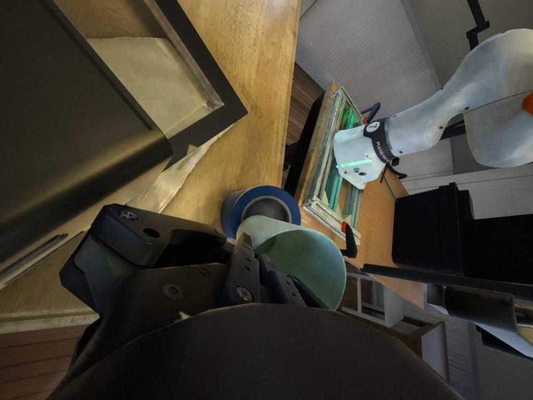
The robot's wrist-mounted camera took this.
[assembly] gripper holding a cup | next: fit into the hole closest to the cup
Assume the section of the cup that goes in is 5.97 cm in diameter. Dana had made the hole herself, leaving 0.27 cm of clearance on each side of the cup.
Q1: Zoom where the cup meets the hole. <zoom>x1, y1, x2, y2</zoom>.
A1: <zoom>190, 170, 320, 300</zoom>
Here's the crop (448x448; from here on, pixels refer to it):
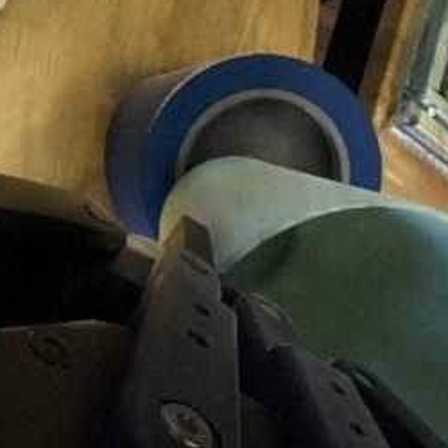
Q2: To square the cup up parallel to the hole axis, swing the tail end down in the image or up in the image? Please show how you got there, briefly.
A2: Leading end at (229, 224)
50 mm back along its center line: (262, 269)
If it were straight, that would be at (241, 266)
The difference has a component of 4.9 px down in the image
At about 2.99 px/mm, that's 4.9 / 2.99 = 1.6 mm
Its tail end leans asin(1.6 / 50) = 2° that way, so its leading end points up in the image
Answer: up
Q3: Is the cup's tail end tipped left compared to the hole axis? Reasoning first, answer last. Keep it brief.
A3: Leading end at (229, 224)
50 mm back along its center line: (262, 269)
If it were straight, that would be at (241, 266)
The difference has a component of 21.4 px right
At about 3.06 px/mm, that's 21.4 / 3.06 = 7.0 mm
Its tail end leans asin(7.0 / 50) = 8° that way, so its leading end points left
Answer: no
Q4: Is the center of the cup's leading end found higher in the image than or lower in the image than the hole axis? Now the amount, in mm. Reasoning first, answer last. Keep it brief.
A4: Leading end at (229, 224), hole at (264, 176)
Gap along the axis ≈ 6.5 mm
Pushed straight in, it lands at (228, 220)
Its miss has a component of 42.4 px down in the image
Scale that way ≈ 2.41 px/mm
Offset = 42.4 / 2.41 = 17.6 mm
Answer: 17.6 mm lower
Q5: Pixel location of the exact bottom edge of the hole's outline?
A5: (264, 254)
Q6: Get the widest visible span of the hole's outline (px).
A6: 159
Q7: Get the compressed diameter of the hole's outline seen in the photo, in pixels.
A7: 154
